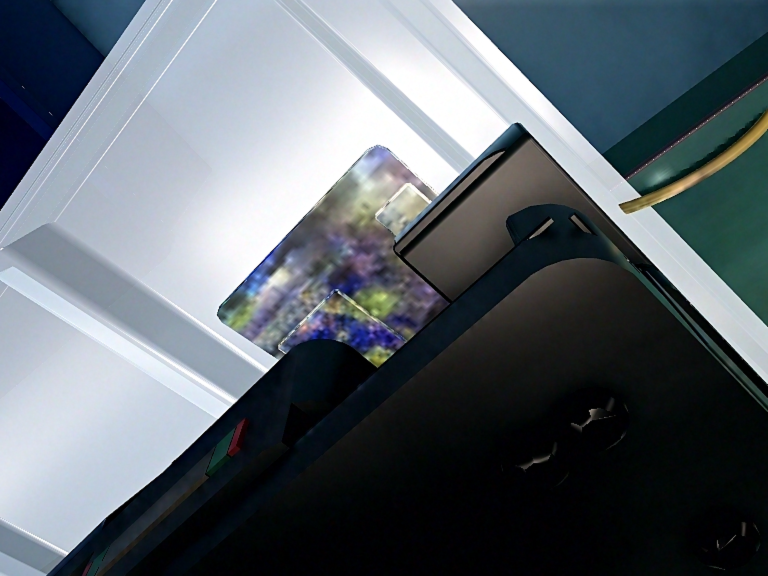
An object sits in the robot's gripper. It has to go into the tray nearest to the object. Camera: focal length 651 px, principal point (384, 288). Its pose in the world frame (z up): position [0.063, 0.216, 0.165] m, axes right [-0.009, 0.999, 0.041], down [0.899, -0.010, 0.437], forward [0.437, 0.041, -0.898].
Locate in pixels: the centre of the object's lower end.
(395, 312)
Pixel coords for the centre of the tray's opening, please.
(395, 331)
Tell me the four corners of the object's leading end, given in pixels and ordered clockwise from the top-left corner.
(377, 138), (571, 312), (408, 443), (211, 313)
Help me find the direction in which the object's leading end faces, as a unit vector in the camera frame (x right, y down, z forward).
[-0.06, -0.51, 0.86]
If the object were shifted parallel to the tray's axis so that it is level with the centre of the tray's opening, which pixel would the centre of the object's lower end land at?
(394, 304)
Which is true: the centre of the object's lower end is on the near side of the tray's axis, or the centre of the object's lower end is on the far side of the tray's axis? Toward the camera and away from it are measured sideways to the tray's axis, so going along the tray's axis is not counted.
Near side
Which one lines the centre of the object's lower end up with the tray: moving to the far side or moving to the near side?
Far side
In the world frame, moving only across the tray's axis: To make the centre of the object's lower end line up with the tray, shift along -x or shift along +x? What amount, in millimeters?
+x, 7.8 mm
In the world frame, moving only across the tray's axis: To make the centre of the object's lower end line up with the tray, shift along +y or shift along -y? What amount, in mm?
+y, 0.5 mm
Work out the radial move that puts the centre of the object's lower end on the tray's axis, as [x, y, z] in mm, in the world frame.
[7.8, 0.5, 0.0]
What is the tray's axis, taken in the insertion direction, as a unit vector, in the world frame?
[0.00, 0.00, -1.00]
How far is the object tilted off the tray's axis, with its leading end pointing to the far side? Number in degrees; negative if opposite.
-5
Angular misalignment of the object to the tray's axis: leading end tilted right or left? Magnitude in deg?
Left, 1 degree
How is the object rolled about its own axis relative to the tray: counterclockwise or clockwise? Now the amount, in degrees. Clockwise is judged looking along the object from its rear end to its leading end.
Clockwise, 1 degree
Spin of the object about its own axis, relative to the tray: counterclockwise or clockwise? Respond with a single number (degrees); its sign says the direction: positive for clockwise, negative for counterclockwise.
1
